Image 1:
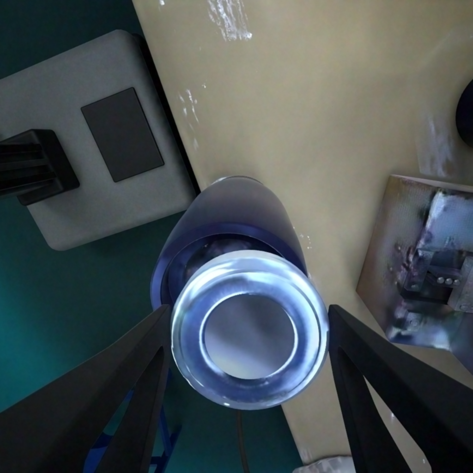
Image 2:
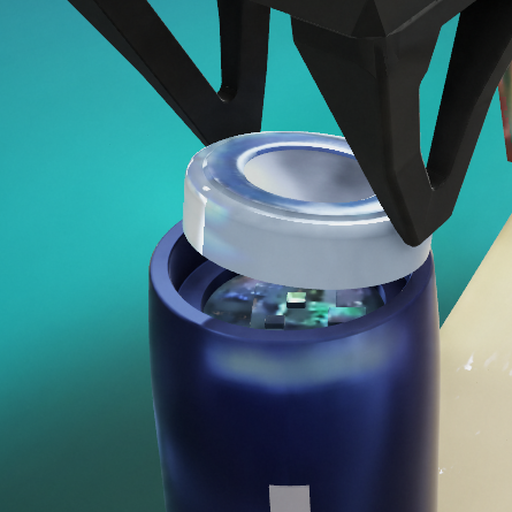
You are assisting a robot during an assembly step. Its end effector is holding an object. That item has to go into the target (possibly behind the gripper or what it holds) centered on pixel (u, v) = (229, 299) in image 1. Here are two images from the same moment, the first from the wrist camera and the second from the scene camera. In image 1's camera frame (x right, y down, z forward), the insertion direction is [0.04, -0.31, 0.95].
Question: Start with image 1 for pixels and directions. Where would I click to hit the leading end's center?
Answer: [248, 321]
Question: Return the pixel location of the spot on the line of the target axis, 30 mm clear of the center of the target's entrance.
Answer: [224, 341]
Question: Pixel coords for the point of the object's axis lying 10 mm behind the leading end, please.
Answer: [249, 332]
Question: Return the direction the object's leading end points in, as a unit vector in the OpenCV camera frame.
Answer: [0.02, -0.14, 0.99]
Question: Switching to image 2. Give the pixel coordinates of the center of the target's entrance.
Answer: [292, 257]
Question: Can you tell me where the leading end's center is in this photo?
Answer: [307, 230]
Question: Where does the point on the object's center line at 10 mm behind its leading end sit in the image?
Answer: [311, 192]
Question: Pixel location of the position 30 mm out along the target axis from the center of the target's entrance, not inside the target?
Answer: [287, 151]
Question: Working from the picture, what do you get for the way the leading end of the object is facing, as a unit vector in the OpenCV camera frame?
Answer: [-0.12, 0.87, 0.47]
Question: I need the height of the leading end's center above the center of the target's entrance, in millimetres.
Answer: 12.7
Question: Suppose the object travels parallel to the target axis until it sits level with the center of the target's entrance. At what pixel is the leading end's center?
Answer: [308, 274]
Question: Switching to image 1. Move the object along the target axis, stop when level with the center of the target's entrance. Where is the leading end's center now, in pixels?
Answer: [248, 305]
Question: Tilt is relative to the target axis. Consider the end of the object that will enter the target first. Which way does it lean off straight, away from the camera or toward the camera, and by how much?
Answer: Away from the camera, 10°
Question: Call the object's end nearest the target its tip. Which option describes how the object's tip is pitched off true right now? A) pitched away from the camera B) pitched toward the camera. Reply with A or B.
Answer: A
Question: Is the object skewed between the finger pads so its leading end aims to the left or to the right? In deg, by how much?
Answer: 0 degrees
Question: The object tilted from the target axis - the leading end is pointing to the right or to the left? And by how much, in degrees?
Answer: 0 degrees
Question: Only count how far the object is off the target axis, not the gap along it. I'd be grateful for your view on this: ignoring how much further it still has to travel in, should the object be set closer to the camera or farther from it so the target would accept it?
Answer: closer
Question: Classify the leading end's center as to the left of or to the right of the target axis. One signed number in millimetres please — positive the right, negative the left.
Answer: 8.7
